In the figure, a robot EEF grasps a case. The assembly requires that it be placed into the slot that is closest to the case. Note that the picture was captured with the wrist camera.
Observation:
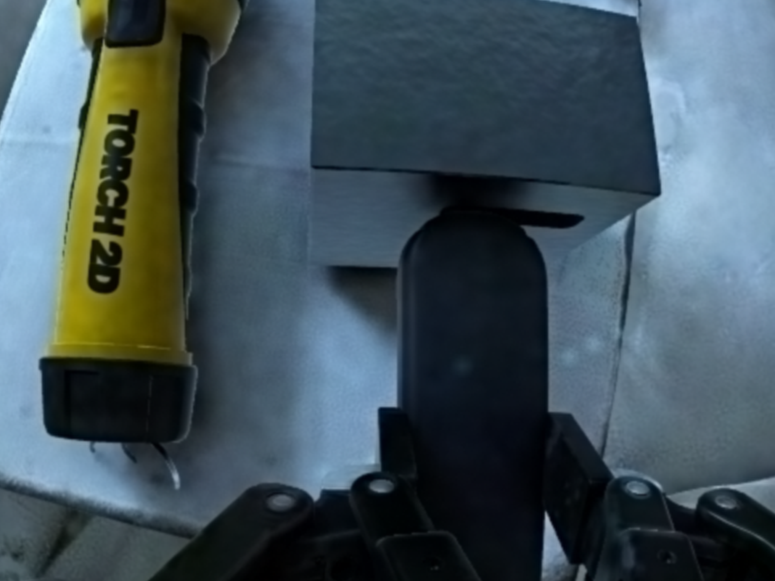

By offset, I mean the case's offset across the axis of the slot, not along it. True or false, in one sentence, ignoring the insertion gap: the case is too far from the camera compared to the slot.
False, it is not too far from the camera.
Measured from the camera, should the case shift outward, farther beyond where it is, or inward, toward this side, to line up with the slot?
Outward
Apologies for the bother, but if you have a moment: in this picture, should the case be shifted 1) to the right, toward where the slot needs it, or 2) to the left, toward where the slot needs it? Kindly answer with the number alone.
1
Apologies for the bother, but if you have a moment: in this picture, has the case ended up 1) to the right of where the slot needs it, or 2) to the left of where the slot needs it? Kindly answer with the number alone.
2
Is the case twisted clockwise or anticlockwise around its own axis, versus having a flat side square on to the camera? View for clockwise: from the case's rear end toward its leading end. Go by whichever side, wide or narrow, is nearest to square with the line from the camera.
clockwise
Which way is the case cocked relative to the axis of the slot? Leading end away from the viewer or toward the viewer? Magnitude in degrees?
3° toward
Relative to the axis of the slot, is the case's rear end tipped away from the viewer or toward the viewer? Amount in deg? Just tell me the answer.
3° away
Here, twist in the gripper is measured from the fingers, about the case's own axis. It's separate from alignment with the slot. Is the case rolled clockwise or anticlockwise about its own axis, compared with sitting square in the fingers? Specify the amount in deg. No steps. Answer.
6° clockwise
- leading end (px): (470, 213)
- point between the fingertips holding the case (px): (471, 442)
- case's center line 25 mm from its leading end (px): (472, 310)
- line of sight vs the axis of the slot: 73°
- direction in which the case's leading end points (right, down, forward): [0.00, -1.00, -0.02]
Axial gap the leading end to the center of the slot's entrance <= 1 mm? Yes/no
yes
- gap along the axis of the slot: 1 mm
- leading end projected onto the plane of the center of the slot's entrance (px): (470, 211)
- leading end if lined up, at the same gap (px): (512, 219)
